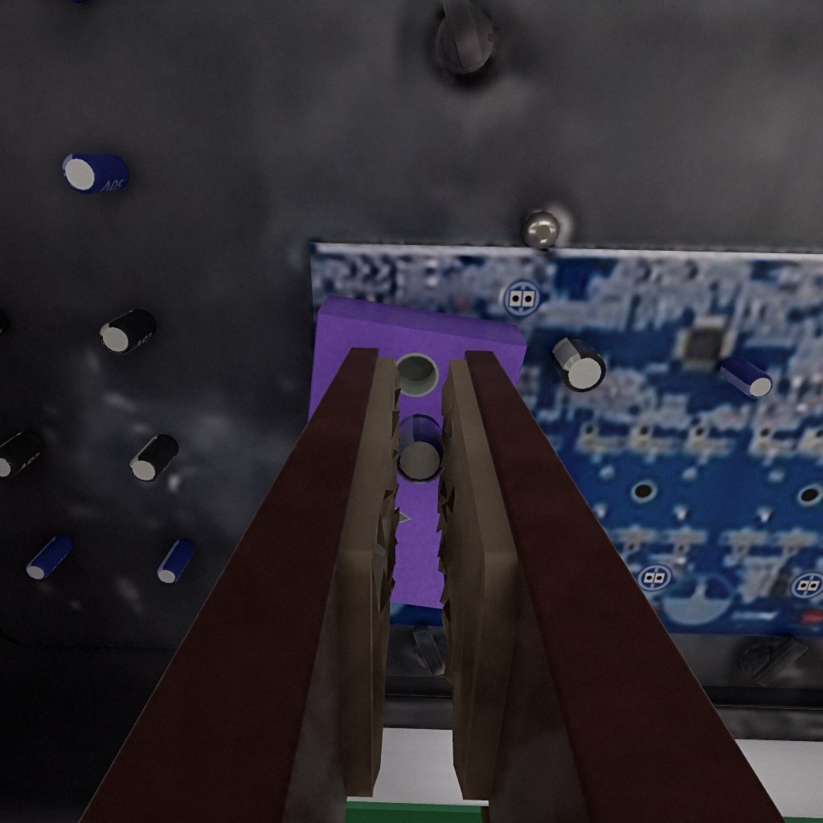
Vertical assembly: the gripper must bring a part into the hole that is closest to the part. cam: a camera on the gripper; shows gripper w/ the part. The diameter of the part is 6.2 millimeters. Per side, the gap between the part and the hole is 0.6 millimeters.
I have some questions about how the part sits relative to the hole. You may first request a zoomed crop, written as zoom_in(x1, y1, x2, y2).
zoom_in(240, 250, 510, 520)
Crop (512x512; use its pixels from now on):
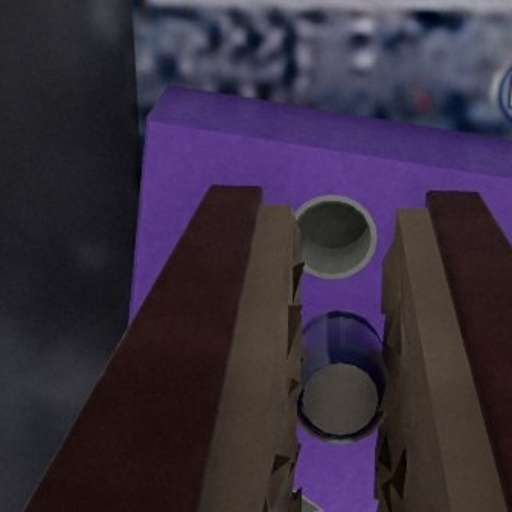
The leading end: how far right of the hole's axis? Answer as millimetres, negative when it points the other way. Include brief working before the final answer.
Leading end at (338, 350), hole at (331, 237)
Gap along the axis ≈ 26.4 mm
Pushed straight in, it lands at (341, 221)
Its miss has a component of 8.8 px right
Scale that way ≈ 10.59 px/mm
Offset = 8.8 / 10.59 = 0.8 mm
Answer: +0.8
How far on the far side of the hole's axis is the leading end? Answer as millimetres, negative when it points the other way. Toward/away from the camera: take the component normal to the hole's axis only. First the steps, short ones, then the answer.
Leading end at (338, 350), hole at (331, 237)
Gap along the axis ≈ 26.4 mm
Pushed straight in, it lands at (341, 221)
Its miss has a component of 16.8 px closer to the camera
Scale that way ≈ 9.93 px/mm
Offset = 16.8 / 9.93 = 1.7 mm
Answer: -1.7
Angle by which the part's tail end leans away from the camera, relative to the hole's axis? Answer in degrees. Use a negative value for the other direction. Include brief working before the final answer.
If it were straight, the part would be seen about 27° from end-on
It's seen about 16° from end-on
Its tail end leans 27 - 16 = 11° closer to the camera, so its leading end points farther from the camera
Answer: -11
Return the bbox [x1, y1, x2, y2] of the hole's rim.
[292, 200, 371, 273]
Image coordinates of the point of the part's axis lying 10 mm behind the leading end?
(340, 394)
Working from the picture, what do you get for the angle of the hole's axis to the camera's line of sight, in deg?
21°
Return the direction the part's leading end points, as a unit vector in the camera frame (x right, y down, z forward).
[0.00, -0.24, 0.97]
